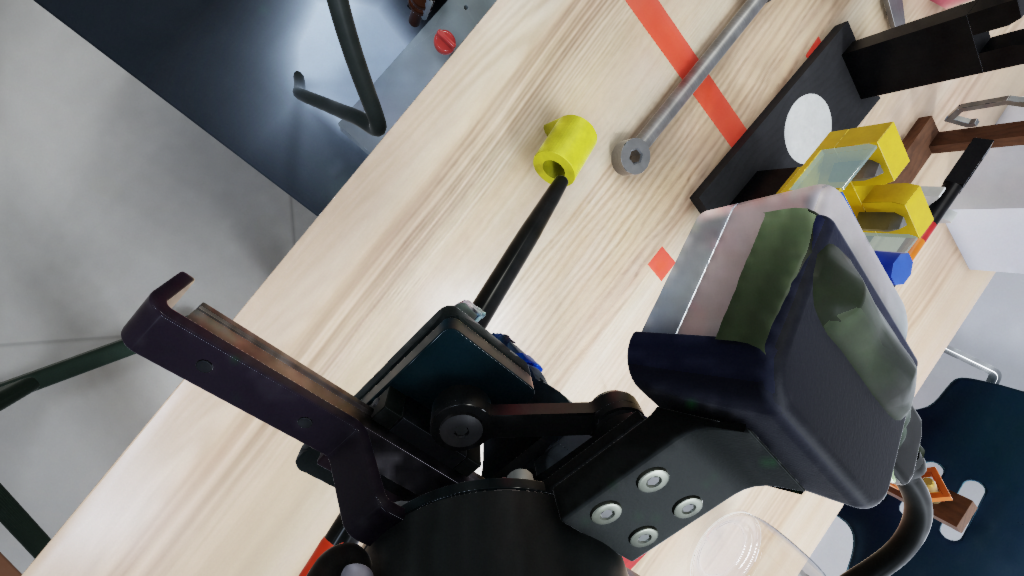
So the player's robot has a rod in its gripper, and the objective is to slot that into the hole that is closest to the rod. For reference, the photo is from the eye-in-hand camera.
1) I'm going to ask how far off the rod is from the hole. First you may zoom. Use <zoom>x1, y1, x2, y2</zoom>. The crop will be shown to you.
<zoom>530, 120, 630, 220</zoom>
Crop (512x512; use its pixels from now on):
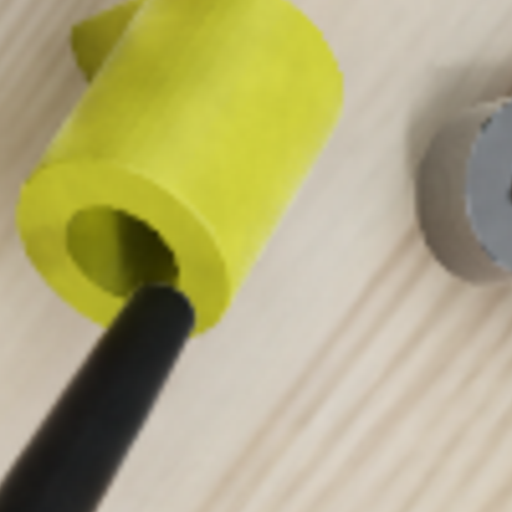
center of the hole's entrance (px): [121, 255]
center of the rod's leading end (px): [168, 301]
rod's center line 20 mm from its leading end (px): [93, 424]
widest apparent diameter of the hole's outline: 127 px
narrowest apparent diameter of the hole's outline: 80 px
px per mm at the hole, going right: 8.9
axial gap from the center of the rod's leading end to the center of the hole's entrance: 5.0 mm
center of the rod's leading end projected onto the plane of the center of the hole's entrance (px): [188, 269]
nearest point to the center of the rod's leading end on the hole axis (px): [101, 286]
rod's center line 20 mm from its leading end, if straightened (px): [88, 433]
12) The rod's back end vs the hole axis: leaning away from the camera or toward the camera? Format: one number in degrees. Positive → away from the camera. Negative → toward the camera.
-5.3
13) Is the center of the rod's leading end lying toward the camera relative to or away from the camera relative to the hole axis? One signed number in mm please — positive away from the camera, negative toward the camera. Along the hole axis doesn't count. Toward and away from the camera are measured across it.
-4.2
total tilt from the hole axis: 5.3°
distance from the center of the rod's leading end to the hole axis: 8.4 mm
